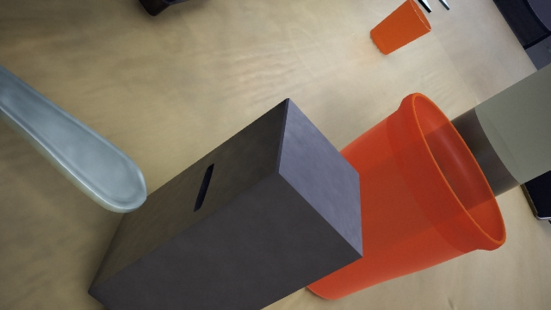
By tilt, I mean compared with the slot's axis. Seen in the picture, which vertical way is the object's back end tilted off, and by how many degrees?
Down, 3°
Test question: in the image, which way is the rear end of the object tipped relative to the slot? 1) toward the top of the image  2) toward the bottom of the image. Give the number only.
2
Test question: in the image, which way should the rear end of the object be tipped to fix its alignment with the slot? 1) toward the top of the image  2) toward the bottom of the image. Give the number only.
1
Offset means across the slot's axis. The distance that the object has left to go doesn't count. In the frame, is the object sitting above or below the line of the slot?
Below
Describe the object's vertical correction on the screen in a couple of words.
Move it up
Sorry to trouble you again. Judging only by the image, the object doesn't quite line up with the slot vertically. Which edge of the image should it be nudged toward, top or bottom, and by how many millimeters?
Top, 14.2 mm
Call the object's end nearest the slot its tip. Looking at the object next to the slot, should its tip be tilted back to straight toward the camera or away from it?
Its tip should be tilted back away from the camera.
